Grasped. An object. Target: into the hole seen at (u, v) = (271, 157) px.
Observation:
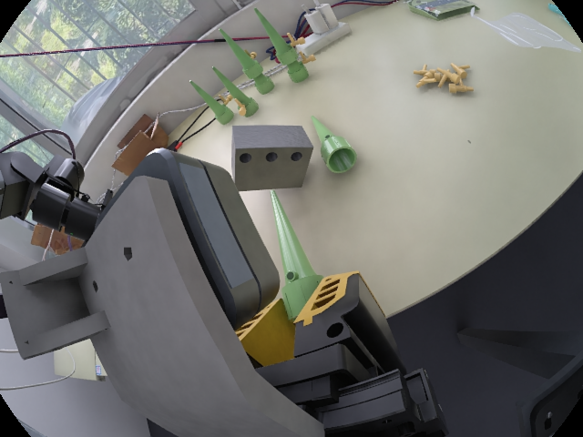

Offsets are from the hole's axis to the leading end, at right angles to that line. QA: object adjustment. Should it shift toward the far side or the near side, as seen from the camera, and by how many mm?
Near side, 13.2 mm
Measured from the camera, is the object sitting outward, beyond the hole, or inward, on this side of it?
Outward
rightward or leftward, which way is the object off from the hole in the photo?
leftward
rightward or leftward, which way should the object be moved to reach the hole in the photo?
rightward
